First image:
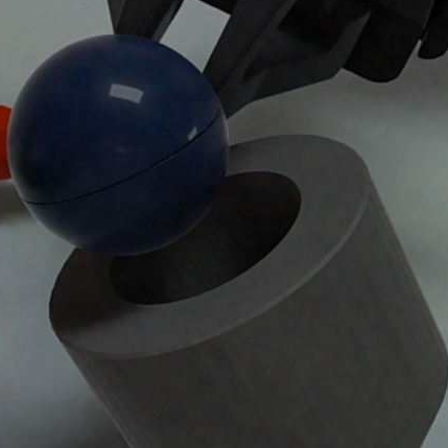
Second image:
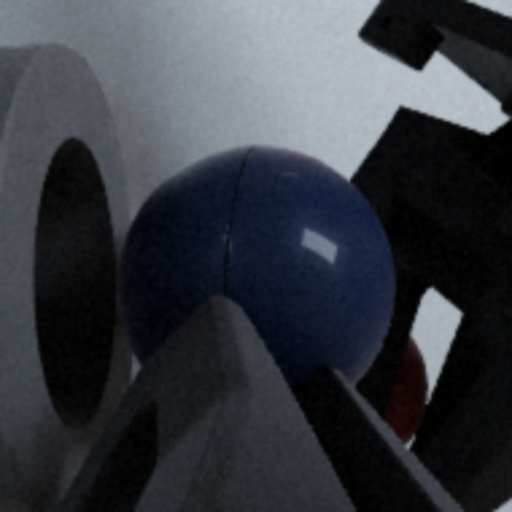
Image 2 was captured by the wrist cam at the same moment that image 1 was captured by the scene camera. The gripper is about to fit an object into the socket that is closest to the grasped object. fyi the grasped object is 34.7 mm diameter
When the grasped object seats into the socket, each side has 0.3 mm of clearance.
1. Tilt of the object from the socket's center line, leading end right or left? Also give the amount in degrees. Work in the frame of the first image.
left, 3°
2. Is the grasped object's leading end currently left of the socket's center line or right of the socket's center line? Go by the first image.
left
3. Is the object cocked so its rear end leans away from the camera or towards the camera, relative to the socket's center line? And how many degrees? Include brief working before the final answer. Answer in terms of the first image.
If it were straight, the object would be seen about 63° from end-on
It's seen about 69° from end-on
Its rear end leans 69 - 63 = 6° away from the camera, so its leading end points towards the camera
Answer: away, 6°
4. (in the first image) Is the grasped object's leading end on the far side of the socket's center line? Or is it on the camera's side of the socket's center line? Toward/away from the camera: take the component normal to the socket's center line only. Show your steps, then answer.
The first image: leading end at [164, 238], socket at [203, 234]
The second image: leading end at [124, 278], socket at [80, 280]
Let g be the gap along the axis, d the offset away from the first image's camera, and s the offset to the right in the first image
s ≈ -6.0 mm
In the first image it looks 2.6 mm out along the axis: 0.89 g + 0.46 d + 0.01 s = 2.6
In the second image it looks -0.1 mm across the axis (down is positive): 0.95 d - 0.32 s = -0.1
Solving: g = 4.1 mm, d = -2.1 mm
Answer: camera's side
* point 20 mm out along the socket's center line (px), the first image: [150, 136]
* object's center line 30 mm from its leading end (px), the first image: [84, 74]
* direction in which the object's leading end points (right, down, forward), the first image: [0.37, 0.83, 0.41]
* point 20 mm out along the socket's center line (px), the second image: [240, 272]
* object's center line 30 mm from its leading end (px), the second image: [356, 286]
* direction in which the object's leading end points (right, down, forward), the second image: [-0.98, 0.00, 0.18]
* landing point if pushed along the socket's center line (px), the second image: [94, 279]
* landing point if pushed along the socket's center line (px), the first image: [175, 257]
